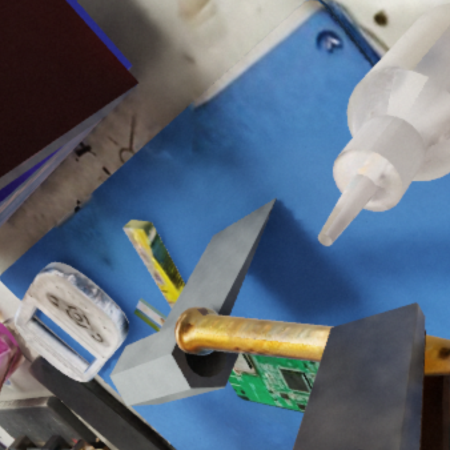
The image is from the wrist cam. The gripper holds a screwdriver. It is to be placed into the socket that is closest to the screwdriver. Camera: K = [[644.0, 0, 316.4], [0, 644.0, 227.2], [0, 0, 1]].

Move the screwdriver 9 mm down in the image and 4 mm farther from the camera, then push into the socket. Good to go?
No. Tilt the screwdriver's back end 15.7° up in the image, pivoting on its leading end. Then make that move, and guide it straight in.
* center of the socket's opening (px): (206, 353)
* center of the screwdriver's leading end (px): (192, 330)
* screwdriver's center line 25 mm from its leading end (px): (240, 335)
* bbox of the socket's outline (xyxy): [185, 329, 227, 377]
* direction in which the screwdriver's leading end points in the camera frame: [-0.71, 0.05, 0.71]
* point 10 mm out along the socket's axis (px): (222, 348)
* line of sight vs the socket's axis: 30.5°
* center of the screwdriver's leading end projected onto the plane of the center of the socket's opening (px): (186, 332)
